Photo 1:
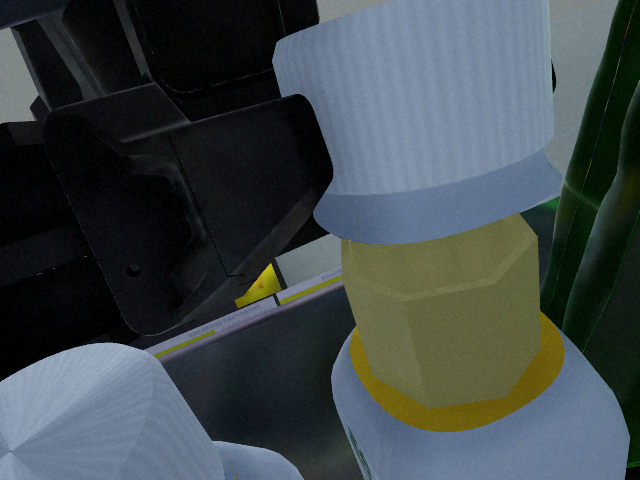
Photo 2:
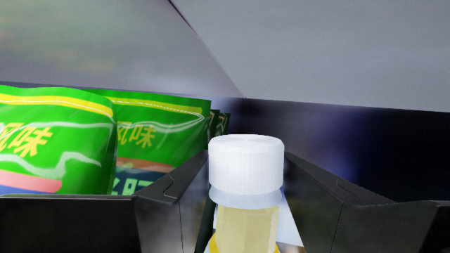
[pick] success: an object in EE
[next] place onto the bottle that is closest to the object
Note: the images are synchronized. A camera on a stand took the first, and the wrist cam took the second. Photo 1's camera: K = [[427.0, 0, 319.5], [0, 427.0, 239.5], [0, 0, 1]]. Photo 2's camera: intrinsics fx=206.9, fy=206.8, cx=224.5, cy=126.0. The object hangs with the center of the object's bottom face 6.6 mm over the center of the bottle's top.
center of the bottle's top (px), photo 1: [428, 237]
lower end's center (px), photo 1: [425, 190]
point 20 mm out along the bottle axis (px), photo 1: [407, 117]
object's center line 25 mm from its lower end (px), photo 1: [398, 21]
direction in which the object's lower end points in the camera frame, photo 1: [0.24, 0.90, 0.37]
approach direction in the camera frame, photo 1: [0.27, 0.83, 0.49]
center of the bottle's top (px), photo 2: [248, 202]
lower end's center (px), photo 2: [245, 190]
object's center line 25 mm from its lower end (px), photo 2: [245, 142]
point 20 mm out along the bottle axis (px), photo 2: [252, 164]
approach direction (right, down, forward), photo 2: [-0.10, 1.00, 0.02]
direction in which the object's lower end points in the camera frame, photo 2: [0.00, 0.99, 0.12]
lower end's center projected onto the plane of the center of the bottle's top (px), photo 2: [243, 203]
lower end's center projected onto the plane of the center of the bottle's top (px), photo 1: [431, 225]
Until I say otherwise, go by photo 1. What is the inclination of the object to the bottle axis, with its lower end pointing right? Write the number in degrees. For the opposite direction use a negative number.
-1
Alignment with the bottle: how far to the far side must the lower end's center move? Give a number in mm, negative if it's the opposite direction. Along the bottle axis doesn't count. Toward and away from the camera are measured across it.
-3.4
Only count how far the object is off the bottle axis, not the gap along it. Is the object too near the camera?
No
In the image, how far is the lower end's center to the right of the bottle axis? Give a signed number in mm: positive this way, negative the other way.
0.7
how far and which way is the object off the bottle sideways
0.7 mm right
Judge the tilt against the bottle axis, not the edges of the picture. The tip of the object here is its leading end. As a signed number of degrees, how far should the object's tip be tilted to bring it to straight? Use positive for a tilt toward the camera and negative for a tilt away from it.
-8°
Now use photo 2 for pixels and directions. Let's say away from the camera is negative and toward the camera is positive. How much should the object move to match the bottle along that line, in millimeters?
-2.7 mm
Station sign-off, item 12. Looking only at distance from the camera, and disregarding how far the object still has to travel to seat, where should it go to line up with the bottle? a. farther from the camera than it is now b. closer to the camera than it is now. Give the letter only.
a
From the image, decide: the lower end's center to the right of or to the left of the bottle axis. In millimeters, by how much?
left, 2.3 mm
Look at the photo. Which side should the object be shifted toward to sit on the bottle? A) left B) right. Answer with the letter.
B
